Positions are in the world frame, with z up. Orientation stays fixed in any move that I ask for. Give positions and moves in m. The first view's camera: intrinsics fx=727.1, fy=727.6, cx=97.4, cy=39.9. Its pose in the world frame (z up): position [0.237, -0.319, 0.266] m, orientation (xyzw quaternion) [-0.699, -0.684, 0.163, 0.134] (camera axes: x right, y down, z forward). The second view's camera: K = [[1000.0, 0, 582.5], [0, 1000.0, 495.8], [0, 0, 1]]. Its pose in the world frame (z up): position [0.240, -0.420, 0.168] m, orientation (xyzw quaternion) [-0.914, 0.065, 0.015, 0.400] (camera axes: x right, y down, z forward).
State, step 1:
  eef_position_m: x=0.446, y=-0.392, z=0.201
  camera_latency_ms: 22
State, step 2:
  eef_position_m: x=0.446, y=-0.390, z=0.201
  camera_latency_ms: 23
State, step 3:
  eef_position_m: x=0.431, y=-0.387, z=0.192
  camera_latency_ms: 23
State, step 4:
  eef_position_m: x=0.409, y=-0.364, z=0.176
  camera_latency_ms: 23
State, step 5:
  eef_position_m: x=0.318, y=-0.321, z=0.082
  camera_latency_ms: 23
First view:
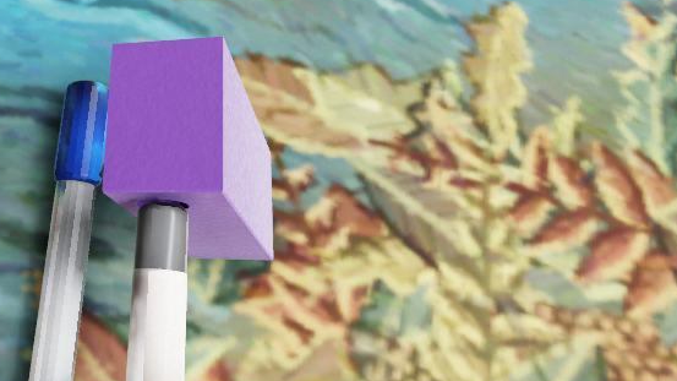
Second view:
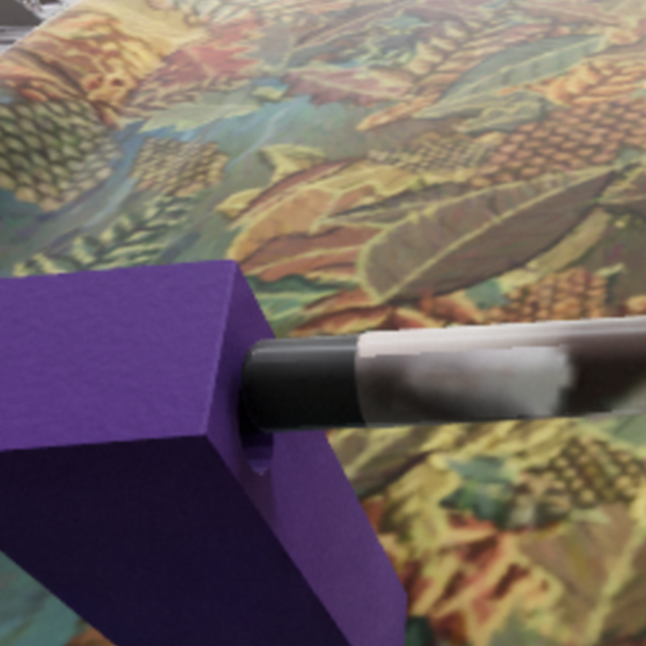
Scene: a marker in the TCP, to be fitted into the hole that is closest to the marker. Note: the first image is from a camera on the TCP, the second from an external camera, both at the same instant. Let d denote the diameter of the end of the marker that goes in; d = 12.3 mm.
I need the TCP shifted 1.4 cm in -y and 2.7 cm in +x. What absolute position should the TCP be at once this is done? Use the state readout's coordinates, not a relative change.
x=0.345, y=-0.335, z=0.082

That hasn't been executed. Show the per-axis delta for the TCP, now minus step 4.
x=-0.091, y=0.043, z=-0.094
